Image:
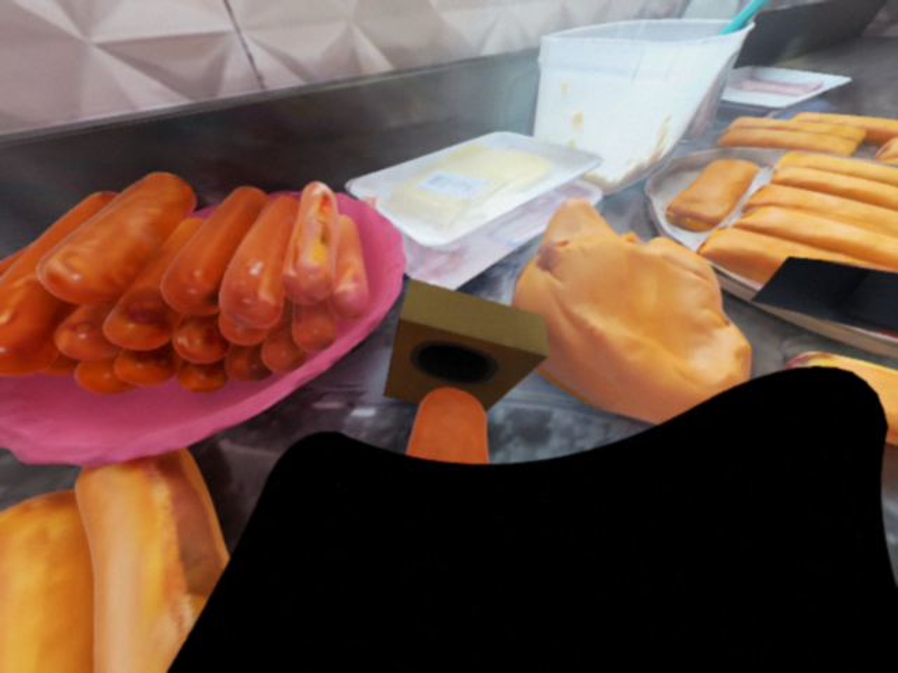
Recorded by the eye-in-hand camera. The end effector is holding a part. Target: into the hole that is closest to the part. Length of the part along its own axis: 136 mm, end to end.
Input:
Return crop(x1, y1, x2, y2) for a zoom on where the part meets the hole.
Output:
crop(340, 320, 520, 500)
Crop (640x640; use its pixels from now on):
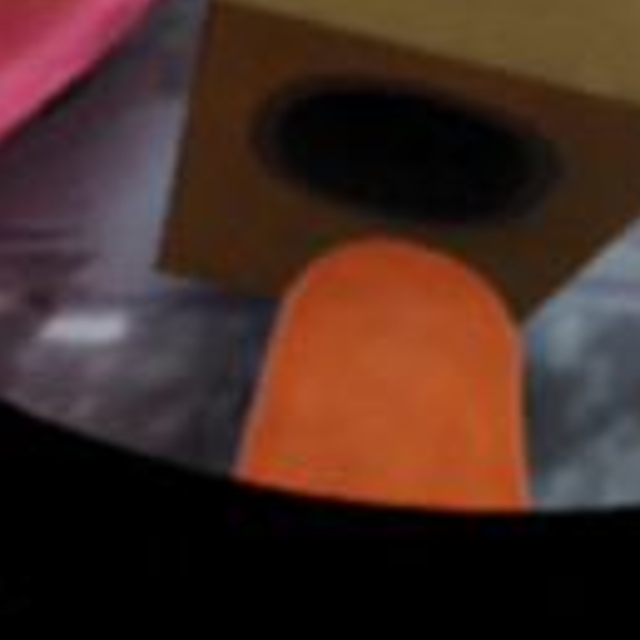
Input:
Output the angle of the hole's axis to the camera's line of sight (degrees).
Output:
59
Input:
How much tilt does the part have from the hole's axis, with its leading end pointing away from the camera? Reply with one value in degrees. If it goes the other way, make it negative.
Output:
1
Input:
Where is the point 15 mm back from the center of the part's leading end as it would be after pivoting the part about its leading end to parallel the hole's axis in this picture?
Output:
(386, 390)
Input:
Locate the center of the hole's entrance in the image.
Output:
(402, 159)
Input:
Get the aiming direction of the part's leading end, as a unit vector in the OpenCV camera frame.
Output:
[0.09, -0.78, 0.62]
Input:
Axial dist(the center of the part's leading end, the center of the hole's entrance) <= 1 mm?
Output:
No
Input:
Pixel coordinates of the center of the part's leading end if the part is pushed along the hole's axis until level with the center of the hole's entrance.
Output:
(406, 192)
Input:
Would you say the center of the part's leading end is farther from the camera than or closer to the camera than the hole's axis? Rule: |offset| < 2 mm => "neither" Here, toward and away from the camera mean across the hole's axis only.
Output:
Farther
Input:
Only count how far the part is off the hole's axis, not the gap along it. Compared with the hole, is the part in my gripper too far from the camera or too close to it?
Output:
It's too far from the camera.
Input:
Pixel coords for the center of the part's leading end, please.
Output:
(399, 253)
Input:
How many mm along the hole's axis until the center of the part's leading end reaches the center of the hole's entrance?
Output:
7.6 mm
